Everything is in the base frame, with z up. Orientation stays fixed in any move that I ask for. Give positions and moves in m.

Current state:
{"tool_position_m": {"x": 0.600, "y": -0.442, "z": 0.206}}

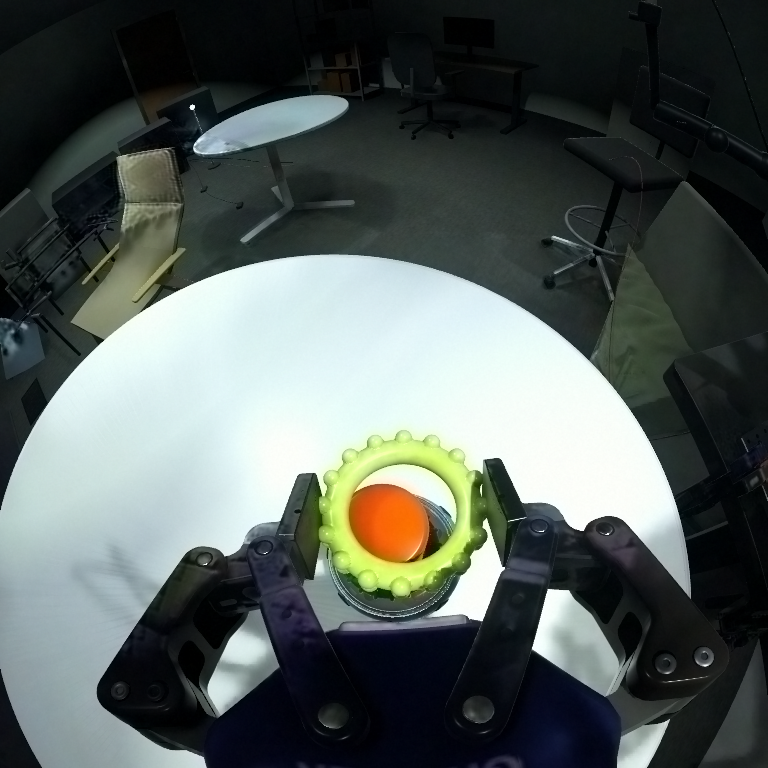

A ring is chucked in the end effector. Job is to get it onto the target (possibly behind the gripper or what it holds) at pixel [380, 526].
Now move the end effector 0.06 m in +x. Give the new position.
{"x": 0.660, "y": -0.442, "z": 0.206}
